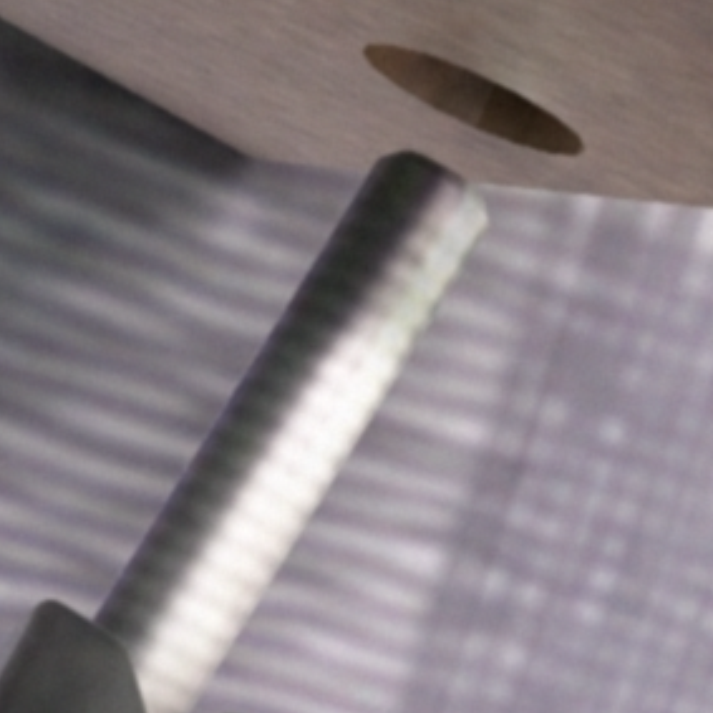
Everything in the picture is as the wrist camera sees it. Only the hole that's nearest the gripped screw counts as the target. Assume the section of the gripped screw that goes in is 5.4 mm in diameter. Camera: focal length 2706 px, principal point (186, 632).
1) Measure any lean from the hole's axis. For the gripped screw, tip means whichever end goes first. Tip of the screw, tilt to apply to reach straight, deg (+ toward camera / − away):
3°

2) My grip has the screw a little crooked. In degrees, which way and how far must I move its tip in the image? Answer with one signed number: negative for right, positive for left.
7°

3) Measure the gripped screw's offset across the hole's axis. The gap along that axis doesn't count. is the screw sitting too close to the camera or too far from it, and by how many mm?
too far from the camera, 5 mm

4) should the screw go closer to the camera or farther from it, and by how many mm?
closer to the camera, 5 mm

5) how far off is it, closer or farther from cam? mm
farther, 5 mm
